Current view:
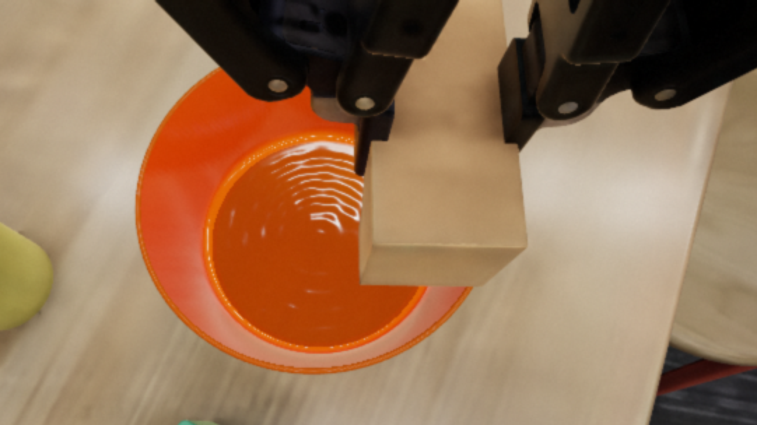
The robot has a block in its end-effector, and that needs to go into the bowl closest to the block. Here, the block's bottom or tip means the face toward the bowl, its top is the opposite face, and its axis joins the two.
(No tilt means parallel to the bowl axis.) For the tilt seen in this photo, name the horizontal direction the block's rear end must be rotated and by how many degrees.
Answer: Left, 3°
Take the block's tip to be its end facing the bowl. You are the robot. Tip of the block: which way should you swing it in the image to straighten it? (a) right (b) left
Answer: a
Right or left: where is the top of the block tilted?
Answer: right
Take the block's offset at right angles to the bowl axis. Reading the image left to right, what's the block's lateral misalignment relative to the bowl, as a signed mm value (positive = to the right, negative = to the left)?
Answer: +32.2 mm
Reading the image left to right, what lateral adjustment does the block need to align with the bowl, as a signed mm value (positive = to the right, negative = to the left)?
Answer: -32.2 mm
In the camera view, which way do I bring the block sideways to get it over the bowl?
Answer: To the left
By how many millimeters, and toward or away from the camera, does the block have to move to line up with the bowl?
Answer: 6.2 mm toward the camera.
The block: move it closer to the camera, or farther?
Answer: Closer
